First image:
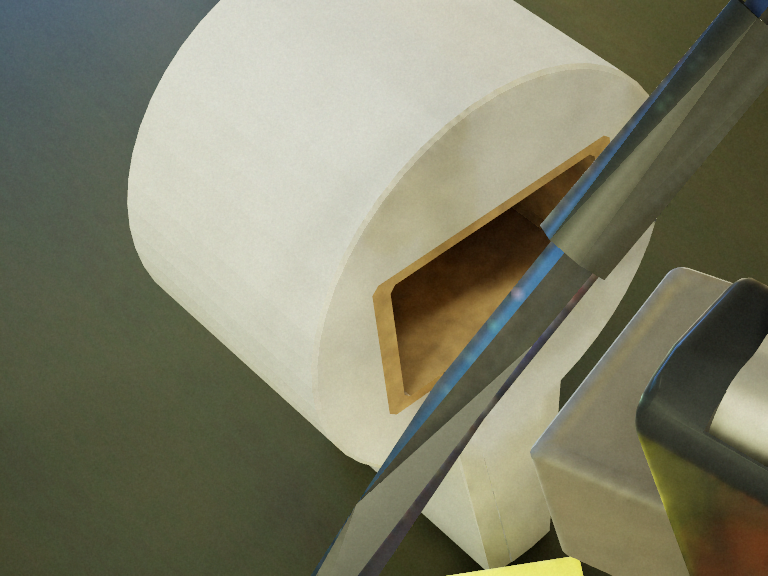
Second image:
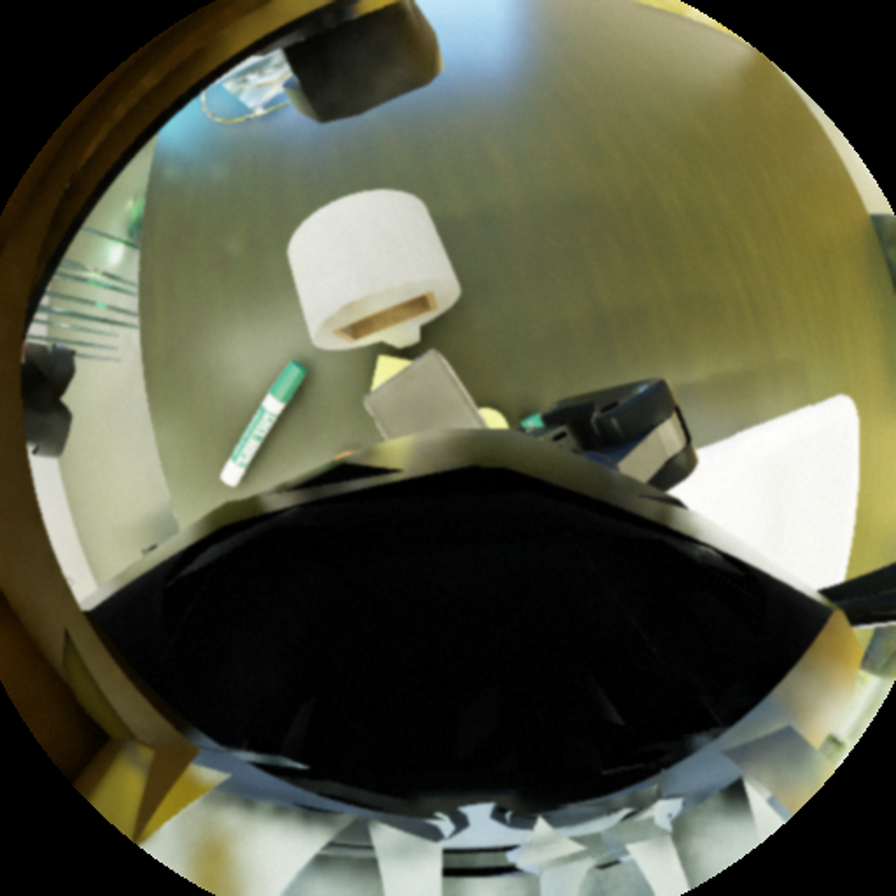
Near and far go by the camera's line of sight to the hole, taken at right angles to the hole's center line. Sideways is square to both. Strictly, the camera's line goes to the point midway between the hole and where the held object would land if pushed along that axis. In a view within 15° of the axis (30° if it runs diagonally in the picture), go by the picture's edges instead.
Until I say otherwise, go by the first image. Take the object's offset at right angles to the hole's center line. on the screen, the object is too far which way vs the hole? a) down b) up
a
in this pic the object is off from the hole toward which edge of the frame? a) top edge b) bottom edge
b
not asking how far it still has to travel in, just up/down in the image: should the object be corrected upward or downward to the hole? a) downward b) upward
b
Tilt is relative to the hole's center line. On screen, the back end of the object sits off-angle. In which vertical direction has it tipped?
Up
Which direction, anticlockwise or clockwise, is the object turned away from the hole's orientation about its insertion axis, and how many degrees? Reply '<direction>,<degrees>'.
anticlockwise,6
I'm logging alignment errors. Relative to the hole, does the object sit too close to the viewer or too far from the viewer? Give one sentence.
It sits too far from the viewer.
